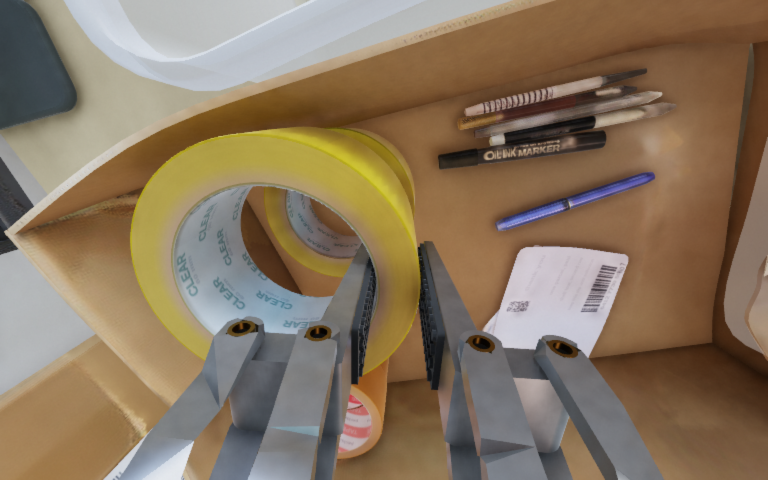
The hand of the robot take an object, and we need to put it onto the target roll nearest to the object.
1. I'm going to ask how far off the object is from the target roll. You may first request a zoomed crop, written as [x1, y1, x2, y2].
[90, 10, 460, 380]
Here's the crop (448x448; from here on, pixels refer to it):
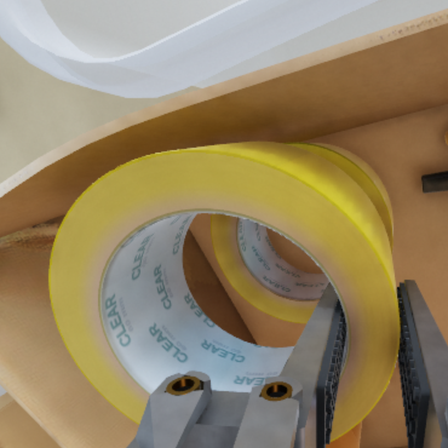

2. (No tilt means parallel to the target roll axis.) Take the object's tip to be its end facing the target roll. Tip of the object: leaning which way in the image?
Left

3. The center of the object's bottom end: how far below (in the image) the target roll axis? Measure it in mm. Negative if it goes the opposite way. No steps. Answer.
-1.2

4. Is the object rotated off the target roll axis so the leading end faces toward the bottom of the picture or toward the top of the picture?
Up

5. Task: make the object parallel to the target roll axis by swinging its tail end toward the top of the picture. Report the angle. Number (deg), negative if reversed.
+2.8

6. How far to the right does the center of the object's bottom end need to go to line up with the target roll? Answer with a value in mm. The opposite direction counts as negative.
-0.6

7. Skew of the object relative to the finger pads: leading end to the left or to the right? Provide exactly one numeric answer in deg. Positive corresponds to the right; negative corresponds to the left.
-0.1

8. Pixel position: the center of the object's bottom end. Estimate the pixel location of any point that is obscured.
(272, 269)

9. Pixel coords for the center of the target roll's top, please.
(300, 241)

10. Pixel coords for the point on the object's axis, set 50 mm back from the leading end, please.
(236, 319)

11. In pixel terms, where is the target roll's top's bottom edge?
(304, 324)

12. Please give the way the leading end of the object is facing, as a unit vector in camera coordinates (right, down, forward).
[0.05, -0.39, 0.92]

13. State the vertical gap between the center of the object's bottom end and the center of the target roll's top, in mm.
60.1 mm

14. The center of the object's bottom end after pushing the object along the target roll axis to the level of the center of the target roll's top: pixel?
(300, 239)

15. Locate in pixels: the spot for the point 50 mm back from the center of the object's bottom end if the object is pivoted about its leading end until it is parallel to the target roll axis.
(229, 313)

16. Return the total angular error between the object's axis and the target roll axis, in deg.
3.8°

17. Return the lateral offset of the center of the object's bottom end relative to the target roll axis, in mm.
1.3 mm
